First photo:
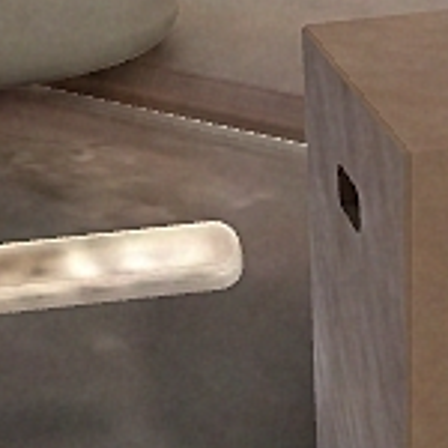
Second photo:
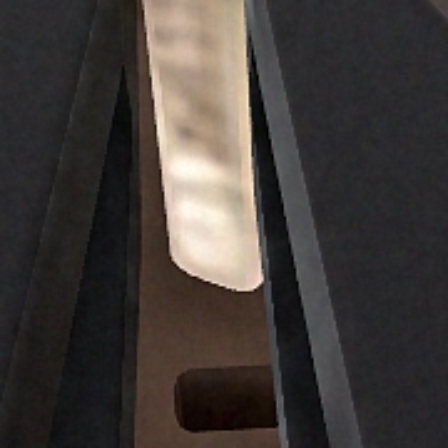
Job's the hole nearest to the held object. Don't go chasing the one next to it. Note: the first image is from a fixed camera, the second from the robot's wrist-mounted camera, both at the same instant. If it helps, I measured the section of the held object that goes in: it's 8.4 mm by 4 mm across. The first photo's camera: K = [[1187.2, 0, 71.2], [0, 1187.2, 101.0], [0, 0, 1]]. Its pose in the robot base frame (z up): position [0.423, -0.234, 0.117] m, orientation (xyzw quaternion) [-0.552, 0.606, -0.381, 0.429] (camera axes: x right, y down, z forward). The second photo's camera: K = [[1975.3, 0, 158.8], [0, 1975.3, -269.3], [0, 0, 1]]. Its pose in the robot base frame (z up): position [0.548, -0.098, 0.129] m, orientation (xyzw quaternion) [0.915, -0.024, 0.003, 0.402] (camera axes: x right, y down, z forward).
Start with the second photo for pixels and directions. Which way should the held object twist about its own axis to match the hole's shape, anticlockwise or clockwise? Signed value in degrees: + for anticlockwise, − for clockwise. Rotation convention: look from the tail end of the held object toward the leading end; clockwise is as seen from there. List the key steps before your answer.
Across its leading end, its midline runs from (180, 254) to (264, 282)
Matched to the hole, that would run from (178, 271) to (266, 265)
So it's rolled about 23° clockwise
Answer: 23
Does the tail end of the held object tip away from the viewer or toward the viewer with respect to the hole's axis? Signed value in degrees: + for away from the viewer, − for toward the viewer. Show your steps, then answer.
Leading end at (222, 268)
30 mm back along its center line: (207, 72)
If it were straight, that would be at (208, 72)
The difference has a component of 0.3 px away from the viewer
At about 11.76 px/mm, that's 0.3 / 11.76 = 0.0 mm
Its tail end leans asin(0.0 / 30) = 0° that way
Answer: 0
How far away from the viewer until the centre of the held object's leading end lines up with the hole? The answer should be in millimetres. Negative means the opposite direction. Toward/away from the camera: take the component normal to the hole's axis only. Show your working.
The second photo: leading end at (222, 268), hole at (232, 398)
The first photo: leading end at (240, 252), hole at (348, 198)
Let g be the gap along the axis, d the offset away from the second photo's camera, and s the offset to the right in the second photo
s ≈ -0.1 mm
In the second photo it looks 10.3 mm out along the axis: 0.4 g + 0.91 d = 10.3
In the first photo it looks 13.2 mm out along the axis: 0.98 g + 0.09 d + 0.2 s = 13.2
Solving: g = 13.0 mm, d = 5.6 mm
Answer: -5.6
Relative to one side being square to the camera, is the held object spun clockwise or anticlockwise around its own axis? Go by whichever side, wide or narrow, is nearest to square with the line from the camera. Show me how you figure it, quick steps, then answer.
Across its leading end, its midline runs from (180, 254) to (264, 282)
Square to the camera, that would run from (178, 271) to (266, 265)
So it's rolled about 24° clockwise
Answer: Clockwise
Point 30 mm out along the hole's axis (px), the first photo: (94, 225)
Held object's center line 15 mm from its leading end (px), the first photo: (115, 266)
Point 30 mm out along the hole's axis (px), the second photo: (220, 229)
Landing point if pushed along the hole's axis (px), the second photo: (227, 338)
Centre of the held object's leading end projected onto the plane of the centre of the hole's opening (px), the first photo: (350, 240)
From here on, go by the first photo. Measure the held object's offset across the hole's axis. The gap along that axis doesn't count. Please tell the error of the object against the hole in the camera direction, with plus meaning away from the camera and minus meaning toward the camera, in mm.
+2.4 mm
